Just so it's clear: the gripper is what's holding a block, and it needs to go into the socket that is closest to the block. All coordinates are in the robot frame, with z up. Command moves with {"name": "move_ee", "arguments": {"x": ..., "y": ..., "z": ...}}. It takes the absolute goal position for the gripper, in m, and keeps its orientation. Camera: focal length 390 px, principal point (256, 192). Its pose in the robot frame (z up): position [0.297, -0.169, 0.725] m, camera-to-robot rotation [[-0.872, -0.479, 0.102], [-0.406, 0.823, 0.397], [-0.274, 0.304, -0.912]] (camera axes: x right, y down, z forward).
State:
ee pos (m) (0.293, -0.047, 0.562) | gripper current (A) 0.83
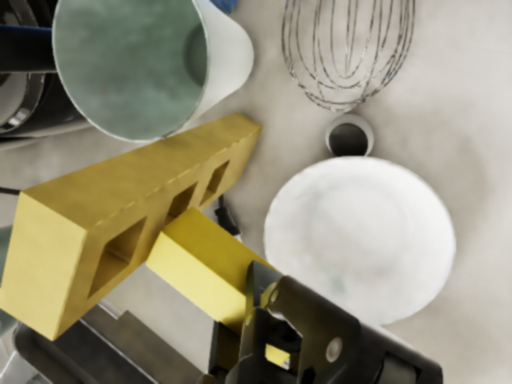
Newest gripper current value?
0.83 A

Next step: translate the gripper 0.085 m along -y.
{"name": "move_ee", "arguments": {"x": 0.293, "y": -0.132, "z": 0.562}}
